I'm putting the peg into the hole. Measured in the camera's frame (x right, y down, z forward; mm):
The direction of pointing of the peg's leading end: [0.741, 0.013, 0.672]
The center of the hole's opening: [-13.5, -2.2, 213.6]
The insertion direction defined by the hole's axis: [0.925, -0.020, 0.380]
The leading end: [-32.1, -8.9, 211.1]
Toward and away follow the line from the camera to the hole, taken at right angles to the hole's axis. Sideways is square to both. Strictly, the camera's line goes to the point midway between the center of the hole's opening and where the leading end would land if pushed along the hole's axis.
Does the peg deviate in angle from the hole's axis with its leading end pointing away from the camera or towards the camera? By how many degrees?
Away, 20°
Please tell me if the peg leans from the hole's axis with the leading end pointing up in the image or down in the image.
Down
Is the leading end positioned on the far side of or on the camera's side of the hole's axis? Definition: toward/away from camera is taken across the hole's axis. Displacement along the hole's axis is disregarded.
Far side
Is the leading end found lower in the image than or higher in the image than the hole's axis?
Higher
